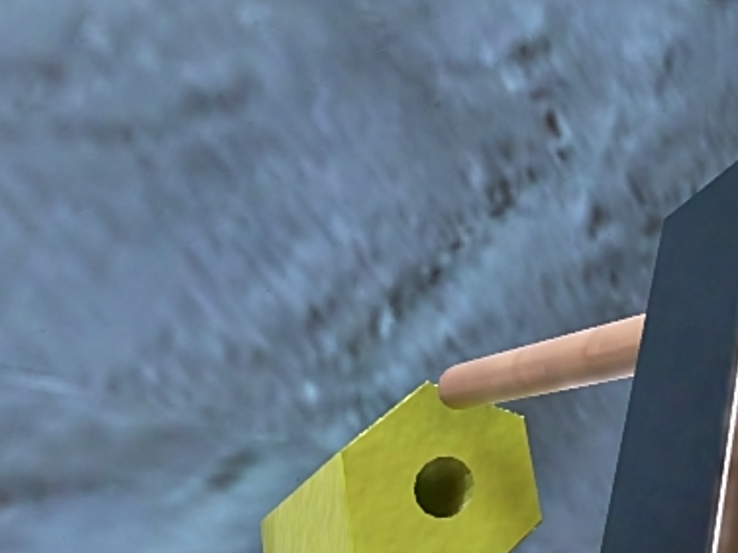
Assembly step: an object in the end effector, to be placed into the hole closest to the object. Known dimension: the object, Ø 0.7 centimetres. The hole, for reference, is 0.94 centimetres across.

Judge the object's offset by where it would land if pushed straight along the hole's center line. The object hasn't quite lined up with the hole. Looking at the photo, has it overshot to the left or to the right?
It has overshot to the left.
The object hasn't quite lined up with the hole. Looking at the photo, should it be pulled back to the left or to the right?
It should be pulled back to the right.
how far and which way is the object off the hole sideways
3.1 mm left
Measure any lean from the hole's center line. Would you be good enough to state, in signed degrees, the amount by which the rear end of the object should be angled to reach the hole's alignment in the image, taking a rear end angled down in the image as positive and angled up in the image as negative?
-12°
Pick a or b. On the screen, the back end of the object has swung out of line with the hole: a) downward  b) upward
a
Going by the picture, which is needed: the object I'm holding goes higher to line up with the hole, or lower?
lower
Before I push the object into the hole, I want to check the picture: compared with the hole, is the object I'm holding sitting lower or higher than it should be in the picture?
higher
